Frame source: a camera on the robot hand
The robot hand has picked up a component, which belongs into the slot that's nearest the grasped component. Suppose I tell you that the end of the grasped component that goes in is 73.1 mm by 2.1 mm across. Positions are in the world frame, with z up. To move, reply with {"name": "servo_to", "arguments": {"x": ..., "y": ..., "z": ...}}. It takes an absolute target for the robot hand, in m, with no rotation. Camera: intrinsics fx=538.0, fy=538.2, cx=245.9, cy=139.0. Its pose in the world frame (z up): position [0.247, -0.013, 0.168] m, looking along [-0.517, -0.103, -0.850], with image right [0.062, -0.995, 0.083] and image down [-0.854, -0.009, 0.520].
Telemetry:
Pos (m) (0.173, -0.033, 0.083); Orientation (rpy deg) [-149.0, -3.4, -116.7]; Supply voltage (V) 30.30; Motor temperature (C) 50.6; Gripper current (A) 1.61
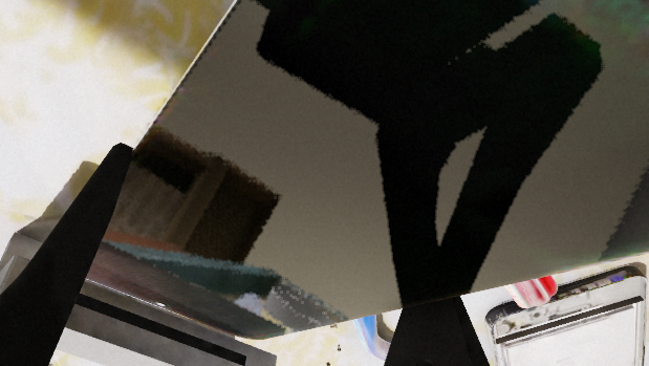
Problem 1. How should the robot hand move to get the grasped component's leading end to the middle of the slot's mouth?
{"name": "servo_to", "arguments": {"x": 0.163, "y": -0.033, "z": 0.085}}

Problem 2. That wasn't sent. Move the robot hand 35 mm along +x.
{"name": "servo_to", "arguments": {"x": 0.208, "y": -0.033, "z": 0.083}}
